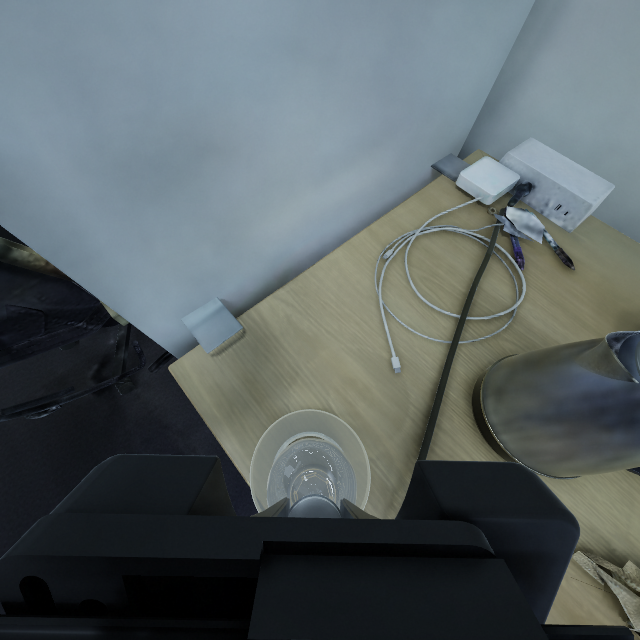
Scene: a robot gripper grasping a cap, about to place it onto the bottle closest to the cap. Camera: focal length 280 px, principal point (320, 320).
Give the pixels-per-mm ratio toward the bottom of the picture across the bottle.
2.2
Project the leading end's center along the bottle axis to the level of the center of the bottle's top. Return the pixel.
(313, 521)
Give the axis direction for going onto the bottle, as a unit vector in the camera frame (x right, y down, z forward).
[-0.04, 0.44, 0.90]
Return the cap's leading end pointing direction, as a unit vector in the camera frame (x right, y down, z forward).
[-0.01, 0.49, 0.87]
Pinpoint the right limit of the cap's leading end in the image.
(345, 530)
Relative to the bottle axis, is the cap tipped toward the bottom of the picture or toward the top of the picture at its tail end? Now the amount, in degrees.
Unclear from this view: probably between 15.0 degrees up and 20.0 degrees down. I'd look again from closer, or from another side.
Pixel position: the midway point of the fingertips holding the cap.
(312, 506)
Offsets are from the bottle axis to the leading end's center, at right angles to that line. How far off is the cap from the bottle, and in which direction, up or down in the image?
12 mm down
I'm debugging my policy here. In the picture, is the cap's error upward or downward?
Downward
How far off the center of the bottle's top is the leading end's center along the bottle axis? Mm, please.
Can't tell exactly when looking along the axis: about 15 to 34 mm. A look from the side would settle it.
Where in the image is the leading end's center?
(314, 530)
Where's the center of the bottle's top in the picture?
(313, 495)
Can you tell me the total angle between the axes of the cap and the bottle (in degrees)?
3.7
